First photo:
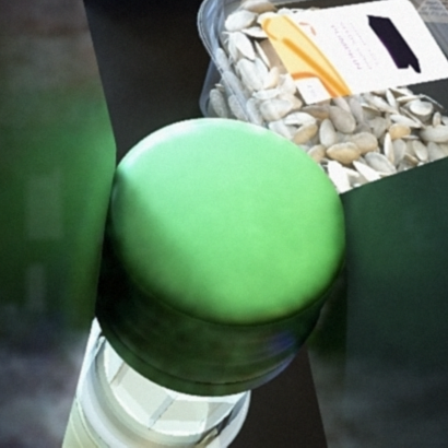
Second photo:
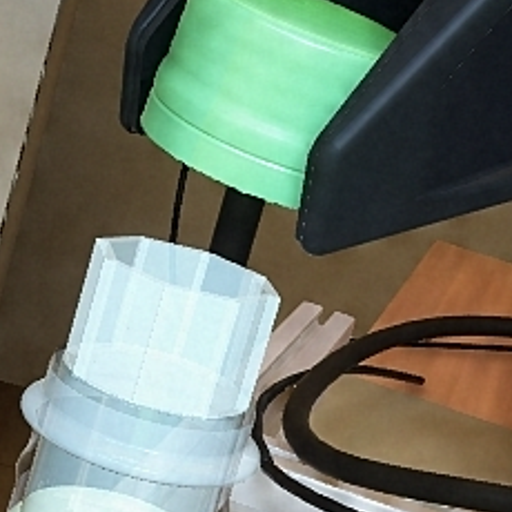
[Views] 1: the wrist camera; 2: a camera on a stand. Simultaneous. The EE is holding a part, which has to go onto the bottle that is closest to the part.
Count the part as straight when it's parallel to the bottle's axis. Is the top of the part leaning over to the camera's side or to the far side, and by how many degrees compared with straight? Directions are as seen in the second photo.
To the camera's side, 5.7 degrees.

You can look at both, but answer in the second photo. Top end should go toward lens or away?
away

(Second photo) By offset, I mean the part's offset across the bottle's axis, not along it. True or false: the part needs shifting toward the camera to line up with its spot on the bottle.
False

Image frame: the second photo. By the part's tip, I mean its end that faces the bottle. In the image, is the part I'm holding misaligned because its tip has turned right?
No

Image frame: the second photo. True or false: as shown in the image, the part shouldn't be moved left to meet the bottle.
False

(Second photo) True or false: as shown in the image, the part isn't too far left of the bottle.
True

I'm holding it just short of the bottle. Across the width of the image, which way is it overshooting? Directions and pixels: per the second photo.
To the right.
